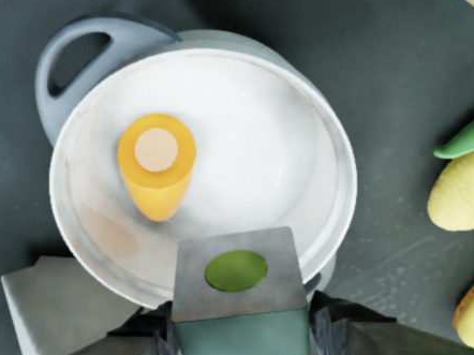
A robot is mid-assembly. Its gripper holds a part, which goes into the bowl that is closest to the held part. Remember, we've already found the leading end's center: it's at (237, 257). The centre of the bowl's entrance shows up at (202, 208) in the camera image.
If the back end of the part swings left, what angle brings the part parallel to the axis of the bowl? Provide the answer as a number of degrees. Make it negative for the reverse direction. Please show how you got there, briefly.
Leading end at (237, 257)
30 mm back along its center line: (241, 323)
If it were straight, that would be at (242, 322)
The difference has a component of 0.8 px left
At about 3.5 px/mm, that's 0.8 / 3.5 = 0.2 mm
Its back end leans asin(0.2 / 30) = 0° that way
Final answer: 0

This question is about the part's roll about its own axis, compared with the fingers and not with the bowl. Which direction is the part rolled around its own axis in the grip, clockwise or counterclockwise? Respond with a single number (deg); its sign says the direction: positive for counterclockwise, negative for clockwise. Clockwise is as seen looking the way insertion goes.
+8

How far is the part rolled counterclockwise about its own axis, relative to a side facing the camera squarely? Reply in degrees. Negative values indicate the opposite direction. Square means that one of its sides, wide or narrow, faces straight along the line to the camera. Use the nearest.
+5
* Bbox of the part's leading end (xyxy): [178, 225, 294, 286]
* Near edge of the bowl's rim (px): (195, 53)
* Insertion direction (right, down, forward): [0.01, -0.62, 0.79]
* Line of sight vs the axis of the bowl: 32°
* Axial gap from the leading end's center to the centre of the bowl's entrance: 29.5 mm
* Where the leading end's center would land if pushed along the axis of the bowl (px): (234, 210)
